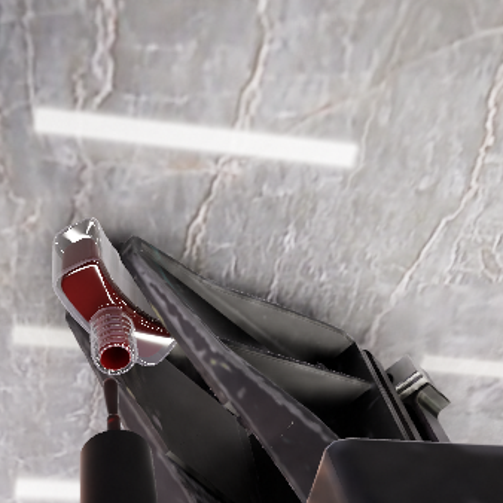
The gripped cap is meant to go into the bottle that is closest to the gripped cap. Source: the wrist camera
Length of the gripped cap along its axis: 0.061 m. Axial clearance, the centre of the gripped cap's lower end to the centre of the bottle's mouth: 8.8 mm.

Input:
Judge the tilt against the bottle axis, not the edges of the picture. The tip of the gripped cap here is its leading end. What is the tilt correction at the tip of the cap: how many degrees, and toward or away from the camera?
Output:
5° toward the camera
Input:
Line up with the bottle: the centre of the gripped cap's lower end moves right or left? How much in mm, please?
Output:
1.6 mm right
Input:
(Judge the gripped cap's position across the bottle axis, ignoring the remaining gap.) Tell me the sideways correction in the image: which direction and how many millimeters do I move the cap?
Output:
Right, 1.6 mm
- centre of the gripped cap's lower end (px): (110, 382)
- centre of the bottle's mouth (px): (115, 358)
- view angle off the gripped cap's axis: 37°
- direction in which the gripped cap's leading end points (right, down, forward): [-0.06, -0.43, 0.90]
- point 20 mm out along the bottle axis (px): (119, 416)
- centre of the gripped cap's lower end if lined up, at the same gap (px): (117, 382)
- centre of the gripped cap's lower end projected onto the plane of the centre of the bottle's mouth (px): (108, 358)
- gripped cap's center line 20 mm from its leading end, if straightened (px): (114, 446)
